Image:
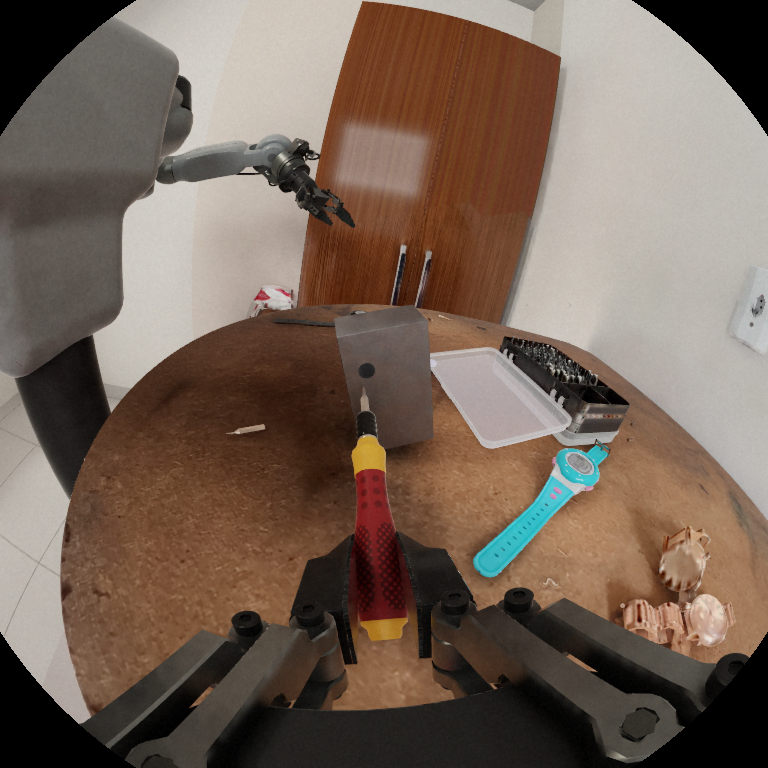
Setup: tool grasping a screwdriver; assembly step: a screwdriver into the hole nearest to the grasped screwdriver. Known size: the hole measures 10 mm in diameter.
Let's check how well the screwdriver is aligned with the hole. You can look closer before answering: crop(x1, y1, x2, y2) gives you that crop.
crop(300, 340, 410, 450)
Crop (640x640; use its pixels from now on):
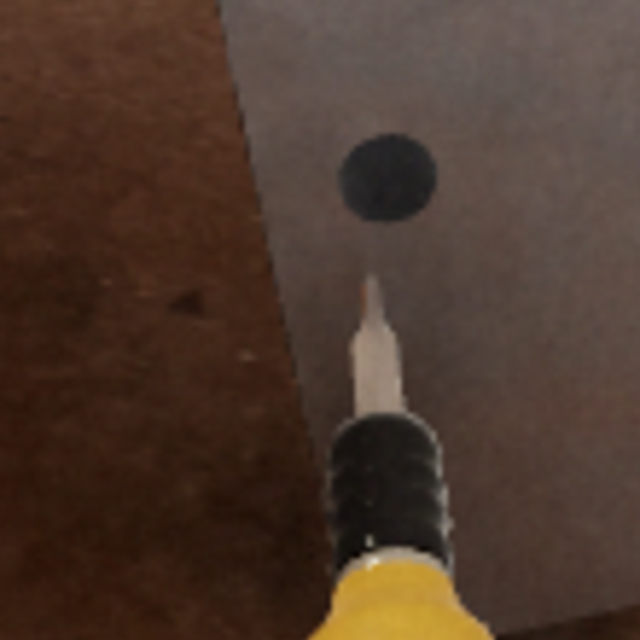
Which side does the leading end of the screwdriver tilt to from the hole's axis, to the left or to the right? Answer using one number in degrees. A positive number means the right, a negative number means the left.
7.6
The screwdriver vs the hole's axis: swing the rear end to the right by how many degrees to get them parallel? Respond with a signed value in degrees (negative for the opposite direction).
7.6
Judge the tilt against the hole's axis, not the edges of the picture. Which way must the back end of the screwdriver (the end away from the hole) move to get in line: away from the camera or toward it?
Toward it
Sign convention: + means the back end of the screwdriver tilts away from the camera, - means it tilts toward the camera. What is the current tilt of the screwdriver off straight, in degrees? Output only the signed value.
+13.8
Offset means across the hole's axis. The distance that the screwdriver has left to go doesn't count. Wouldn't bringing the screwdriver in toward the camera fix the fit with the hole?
Yes
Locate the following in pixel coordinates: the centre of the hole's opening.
(388, 179)
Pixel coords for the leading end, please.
(370, 275)
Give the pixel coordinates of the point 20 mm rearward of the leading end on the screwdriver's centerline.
(382, 439)
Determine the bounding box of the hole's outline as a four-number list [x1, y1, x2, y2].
[338, 134, 437, 223]
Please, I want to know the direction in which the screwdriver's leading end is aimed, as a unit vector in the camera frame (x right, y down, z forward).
[-0.10, -0.70, 0.70]
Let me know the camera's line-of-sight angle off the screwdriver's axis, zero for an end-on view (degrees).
45.4°
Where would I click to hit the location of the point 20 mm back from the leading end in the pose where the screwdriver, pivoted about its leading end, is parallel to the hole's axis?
(400, 393)
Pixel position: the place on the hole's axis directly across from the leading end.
(406, 239)
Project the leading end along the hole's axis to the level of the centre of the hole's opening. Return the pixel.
(354, 214)
